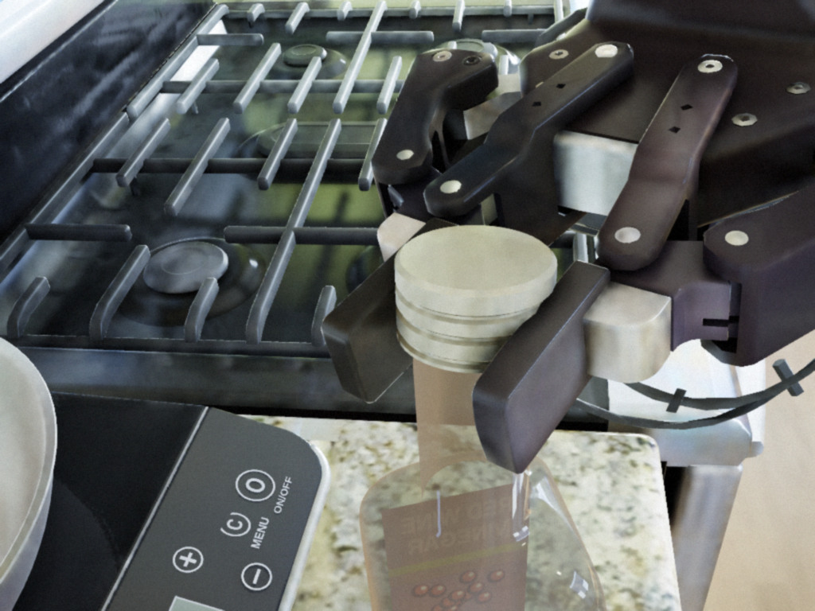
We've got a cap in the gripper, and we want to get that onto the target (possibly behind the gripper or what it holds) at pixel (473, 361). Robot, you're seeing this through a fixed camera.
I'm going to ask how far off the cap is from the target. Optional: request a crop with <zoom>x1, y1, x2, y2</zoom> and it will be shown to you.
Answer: <zoom>350, 220, 580, 450</zoom>
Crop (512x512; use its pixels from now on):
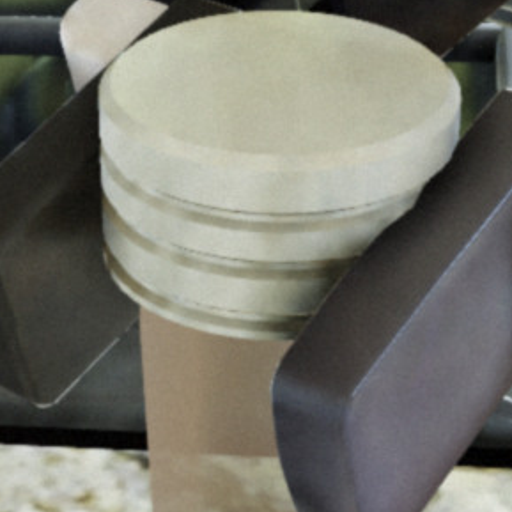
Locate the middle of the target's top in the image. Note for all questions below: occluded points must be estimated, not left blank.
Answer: [274, 314]
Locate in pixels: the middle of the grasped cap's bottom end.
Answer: [275, 248]
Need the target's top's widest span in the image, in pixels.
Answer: 272 px
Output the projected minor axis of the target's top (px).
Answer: 182 px
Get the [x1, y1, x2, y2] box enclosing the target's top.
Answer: [139, 228, 412, 410]
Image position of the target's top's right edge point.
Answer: [412, 313]
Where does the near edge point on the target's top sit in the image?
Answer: [275, 411]
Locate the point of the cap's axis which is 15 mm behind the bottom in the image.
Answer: [278, 97]
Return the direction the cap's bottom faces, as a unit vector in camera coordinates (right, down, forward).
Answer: [0.02, 0.88, 0.48]
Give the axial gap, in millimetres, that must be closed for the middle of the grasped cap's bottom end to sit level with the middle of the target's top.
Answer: 7.3 mm
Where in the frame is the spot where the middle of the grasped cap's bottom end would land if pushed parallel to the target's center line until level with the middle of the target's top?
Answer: [276, 309]
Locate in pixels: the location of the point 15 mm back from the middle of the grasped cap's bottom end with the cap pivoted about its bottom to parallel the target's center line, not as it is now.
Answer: [274, 112]
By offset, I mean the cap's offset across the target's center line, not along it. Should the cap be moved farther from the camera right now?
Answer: No
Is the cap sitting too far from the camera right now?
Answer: Yes
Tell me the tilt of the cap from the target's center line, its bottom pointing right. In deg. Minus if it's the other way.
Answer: -1
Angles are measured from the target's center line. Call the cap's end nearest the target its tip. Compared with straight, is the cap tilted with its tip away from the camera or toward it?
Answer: It's tilted with its tip toward the camera.
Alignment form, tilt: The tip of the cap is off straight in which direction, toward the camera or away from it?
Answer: The tip is off straight by 9° toward the camera.
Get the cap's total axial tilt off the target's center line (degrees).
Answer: 10 deg
